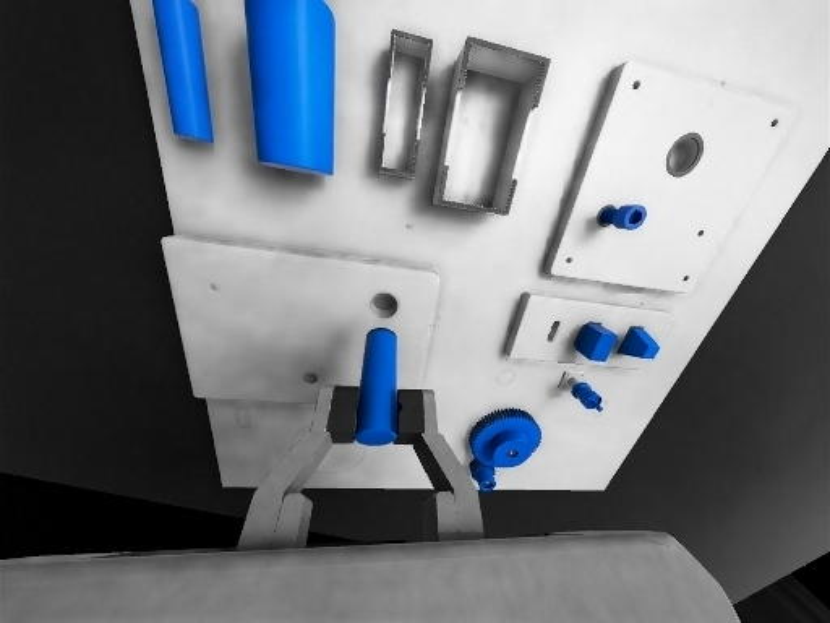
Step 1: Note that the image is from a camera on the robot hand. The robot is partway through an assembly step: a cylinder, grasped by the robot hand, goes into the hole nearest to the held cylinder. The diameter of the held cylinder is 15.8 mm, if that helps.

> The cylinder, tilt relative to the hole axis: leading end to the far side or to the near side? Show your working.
Leading end at (381, 337)
30 mm back along its center line: (378, 391)
If it were straight, that would be at (379, 373)
The difference has a component of 21.2 px to the far side
At about 1.97 px/mm, that's 21.2 / 1.97 = 10.8 mm
Its rear end leans asin(10.8 / 30) = 21° that way, so its leading end points to the near side
Answer: Near side
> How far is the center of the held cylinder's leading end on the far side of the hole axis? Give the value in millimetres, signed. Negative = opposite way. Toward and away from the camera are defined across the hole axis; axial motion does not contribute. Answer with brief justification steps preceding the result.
Leading end at (381, 337), hole at (383, 306)
Gap along the axis ≈ 31.7 mm
Pushed straight in, it lands at (383, 313)
Its miss has a component of 7.1 px to the far side
Scale that way ≈ 1.48 px/mm
Offset = 7.1 / 1.48 = 4.8 mm
Answer: 4.8
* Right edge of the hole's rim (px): (397, 306)
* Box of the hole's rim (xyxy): [370, 293, 397, 318]
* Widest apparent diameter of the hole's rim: 27 px
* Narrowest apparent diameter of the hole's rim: 25 px
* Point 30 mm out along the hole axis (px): (382, 327)
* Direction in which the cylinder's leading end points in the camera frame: [-0.05, -0.69, 0.72]
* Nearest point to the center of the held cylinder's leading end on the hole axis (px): (382, 329)
